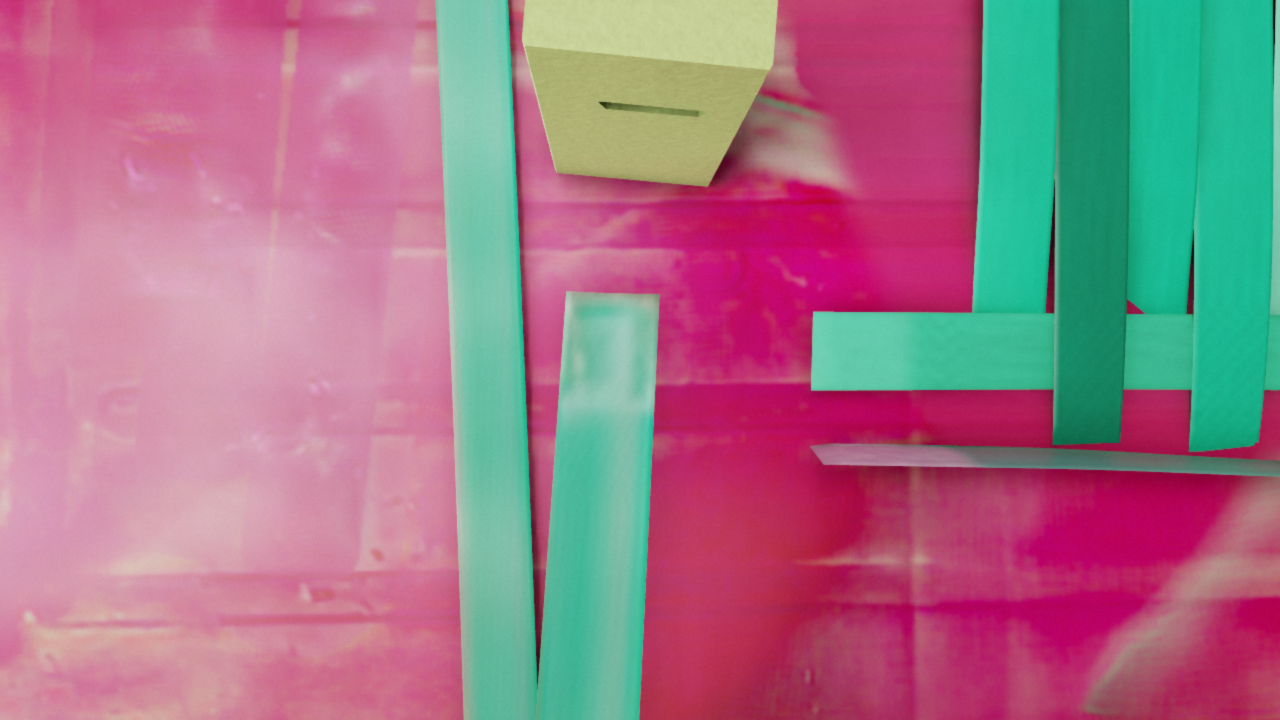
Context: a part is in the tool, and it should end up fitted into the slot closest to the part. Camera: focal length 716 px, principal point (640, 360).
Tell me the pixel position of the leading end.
(613, 291)
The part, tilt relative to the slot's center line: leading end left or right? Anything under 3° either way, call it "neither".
neither
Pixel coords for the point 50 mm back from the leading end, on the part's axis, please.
(592, 605)
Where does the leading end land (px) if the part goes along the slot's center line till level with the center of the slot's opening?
(626, 121)
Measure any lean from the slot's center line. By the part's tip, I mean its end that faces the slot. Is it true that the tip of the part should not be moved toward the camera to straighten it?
No
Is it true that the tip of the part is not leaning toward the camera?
Yes
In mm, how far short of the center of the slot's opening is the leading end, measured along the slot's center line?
29 mm
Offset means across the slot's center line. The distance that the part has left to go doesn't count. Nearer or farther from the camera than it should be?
farther
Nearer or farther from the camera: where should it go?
nearer
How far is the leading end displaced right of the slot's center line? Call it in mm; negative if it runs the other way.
-4
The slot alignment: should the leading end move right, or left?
right
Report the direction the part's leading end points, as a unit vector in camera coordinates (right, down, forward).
[0.06, -0.98, 0.18]
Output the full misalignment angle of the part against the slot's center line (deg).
9.0°
